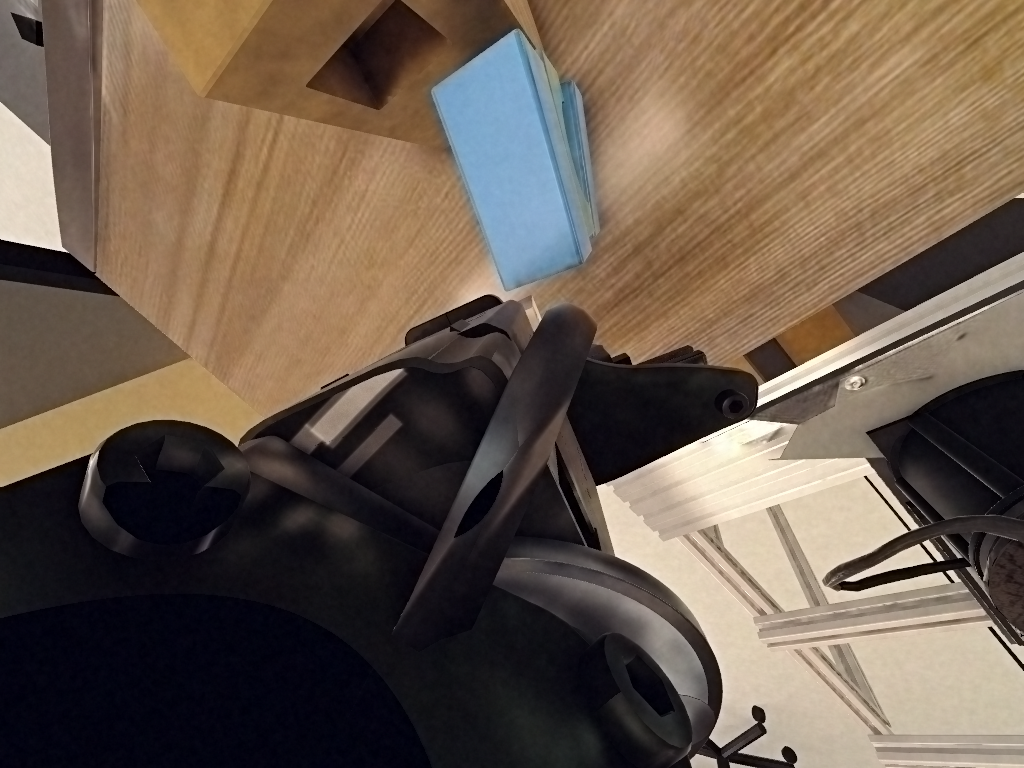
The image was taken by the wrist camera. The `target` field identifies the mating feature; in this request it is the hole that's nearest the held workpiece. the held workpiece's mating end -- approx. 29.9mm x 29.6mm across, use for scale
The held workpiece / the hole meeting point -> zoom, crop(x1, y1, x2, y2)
crop(50, 0, 610, 560)
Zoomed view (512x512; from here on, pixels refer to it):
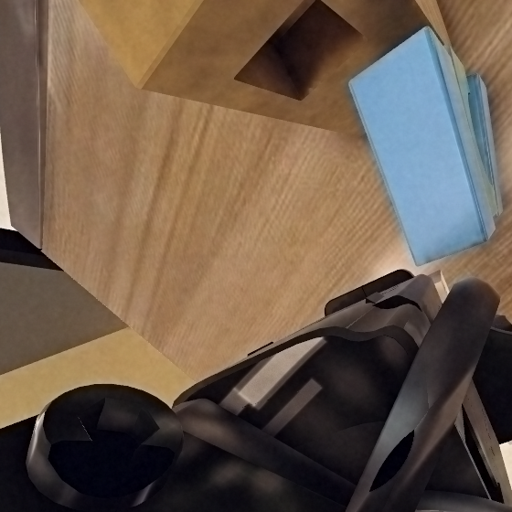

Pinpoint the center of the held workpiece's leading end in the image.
[407, 289]

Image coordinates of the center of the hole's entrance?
[305, 58]

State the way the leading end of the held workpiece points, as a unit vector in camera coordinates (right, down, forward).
[-0.43, -0.84, -0.33]

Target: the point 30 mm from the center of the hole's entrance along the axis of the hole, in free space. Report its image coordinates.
[351, 155]

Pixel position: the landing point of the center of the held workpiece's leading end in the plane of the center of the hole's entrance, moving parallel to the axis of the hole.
[295, 58]

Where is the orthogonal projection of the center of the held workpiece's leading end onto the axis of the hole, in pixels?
[413, 286]

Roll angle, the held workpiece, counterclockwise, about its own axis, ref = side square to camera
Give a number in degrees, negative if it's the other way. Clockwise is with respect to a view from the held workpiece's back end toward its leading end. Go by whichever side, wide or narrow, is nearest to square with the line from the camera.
9

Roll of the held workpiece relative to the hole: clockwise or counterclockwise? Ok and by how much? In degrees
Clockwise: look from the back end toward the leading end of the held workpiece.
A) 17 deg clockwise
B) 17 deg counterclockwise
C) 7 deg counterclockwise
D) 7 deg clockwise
A

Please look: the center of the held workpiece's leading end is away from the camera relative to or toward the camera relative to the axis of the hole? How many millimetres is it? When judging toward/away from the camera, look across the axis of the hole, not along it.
Toward, 2.1 mm

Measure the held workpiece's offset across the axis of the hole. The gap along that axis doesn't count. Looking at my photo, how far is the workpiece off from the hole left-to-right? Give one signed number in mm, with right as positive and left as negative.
-2.8 mm
